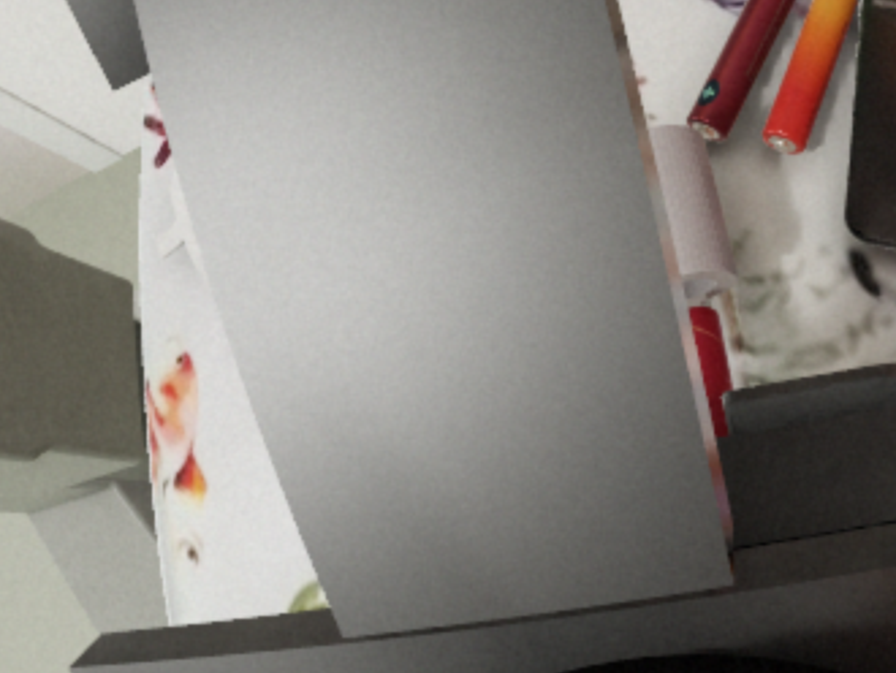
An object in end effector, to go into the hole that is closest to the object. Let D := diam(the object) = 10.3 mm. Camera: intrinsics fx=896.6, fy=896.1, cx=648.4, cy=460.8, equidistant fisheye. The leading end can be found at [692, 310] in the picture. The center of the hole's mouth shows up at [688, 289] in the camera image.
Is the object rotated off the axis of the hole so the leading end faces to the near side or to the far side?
far side

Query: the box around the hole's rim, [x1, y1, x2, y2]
[659, 279, 716, 300]

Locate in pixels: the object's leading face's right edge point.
[717, 306]

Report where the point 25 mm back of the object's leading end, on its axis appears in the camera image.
[714, 432]

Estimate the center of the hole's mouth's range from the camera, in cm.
17.8 cm

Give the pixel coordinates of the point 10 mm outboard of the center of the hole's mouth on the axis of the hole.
[698, 337]

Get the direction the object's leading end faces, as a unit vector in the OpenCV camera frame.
[-0.15, -0.96, 0.24]

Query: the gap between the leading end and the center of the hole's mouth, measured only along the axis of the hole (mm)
4.6 mm

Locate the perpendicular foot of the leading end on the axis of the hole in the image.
[692, 311]

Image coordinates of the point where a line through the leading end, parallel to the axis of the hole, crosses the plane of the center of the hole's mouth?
[687, 289]

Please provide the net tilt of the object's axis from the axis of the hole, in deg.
7 deg
